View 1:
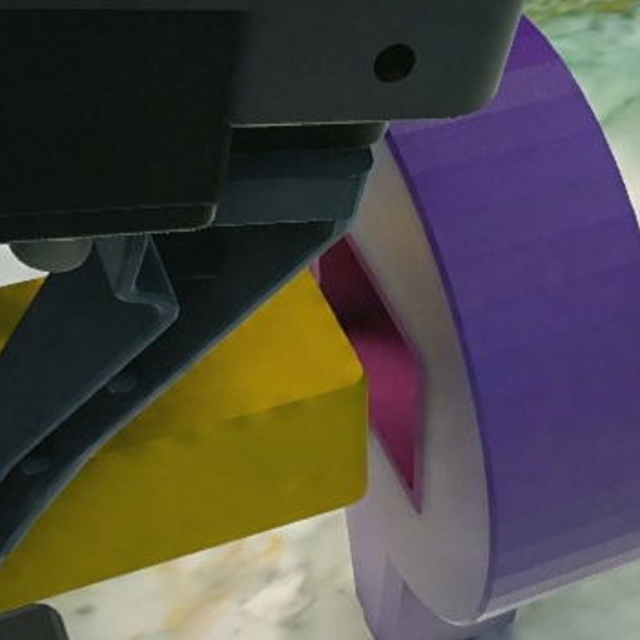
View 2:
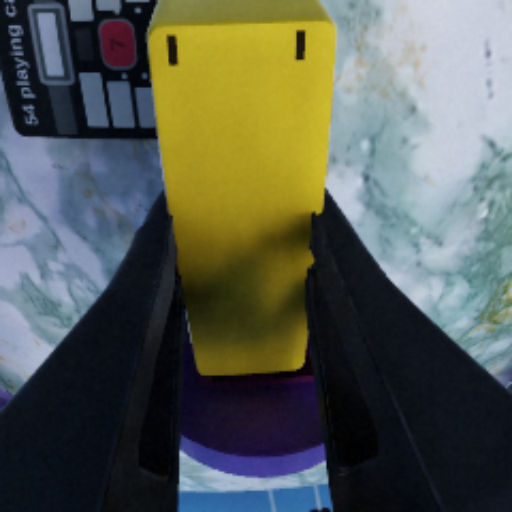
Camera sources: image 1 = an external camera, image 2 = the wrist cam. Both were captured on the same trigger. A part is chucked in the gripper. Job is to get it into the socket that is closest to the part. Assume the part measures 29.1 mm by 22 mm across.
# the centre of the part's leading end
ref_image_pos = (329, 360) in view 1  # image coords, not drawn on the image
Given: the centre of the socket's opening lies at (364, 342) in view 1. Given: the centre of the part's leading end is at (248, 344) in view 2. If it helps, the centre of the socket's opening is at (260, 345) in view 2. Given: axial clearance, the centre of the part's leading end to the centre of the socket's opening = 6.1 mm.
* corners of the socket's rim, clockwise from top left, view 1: (315, 185), (416, 361), (413, 496), (322, 326)
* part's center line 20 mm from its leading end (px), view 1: (168, 403)
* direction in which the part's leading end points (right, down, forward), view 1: [0.90, -0.29, 0.32]
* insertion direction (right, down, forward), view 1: [0.90, -0.31, 0.31]
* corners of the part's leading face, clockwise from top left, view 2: (198, 317), (292, 311), (303, 370), (198, 377)
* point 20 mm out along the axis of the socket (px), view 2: (260, 310)
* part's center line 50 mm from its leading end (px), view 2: (244, 232)
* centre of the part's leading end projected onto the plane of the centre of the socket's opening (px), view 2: (248, 354)
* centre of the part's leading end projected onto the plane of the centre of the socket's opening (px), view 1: (375, 346)

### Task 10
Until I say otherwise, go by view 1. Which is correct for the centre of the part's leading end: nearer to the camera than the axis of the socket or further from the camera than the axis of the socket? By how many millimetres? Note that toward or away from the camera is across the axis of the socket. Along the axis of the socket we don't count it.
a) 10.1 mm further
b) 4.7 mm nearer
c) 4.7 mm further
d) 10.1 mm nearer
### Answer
b

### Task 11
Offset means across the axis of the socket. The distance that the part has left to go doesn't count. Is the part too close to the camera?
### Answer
Yes.

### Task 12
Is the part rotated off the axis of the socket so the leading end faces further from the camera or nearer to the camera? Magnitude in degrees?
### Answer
further, 1°

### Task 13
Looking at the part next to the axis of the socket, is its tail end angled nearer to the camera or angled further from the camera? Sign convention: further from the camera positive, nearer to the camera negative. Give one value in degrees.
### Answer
-1

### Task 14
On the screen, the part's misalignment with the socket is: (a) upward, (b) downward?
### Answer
(b) downward

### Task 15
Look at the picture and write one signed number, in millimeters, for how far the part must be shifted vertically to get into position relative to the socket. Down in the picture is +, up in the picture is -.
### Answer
-0.9 mm

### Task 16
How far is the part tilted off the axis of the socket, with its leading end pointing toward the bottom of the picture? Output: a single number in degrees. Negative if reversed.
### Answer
+1

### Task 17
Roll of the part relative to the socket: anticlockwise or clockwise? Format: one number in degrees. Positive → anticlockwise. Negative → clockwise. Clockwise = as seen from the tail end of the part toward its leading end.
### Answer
+1

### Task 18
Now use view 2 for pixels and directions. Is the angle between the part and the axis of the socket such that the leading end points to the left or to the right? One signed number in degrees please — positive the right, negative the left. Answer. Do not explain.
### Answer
0
